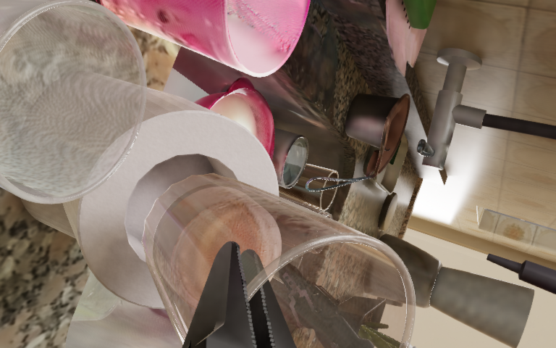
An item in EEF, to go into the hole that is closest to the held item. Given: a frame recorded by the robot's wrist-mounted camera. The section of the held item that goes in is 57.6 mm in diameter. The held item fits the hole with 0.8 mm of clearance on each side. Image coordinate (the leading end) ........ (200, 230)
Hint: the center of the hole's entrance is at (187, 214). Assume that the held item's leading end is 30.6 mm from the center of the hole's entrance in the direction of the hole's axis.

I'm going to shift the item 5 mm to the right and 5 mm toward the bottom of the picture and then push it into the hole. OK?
Yes. It's already straight, so go ahead.
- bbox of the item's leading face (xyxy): [140, 173, 254, 285]
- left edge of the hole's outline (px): (124, 226)
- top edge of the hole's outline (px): (184, 153)
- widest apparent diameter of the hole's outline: 126 px
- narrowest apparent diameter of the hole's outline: 110 px
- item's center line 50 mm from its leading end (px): (254, 281)
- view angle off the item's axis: 30°
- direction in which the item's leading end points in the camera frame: [-0.48, -0.26, 0.84]
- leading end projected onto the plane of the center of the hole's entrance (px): (177, 206)
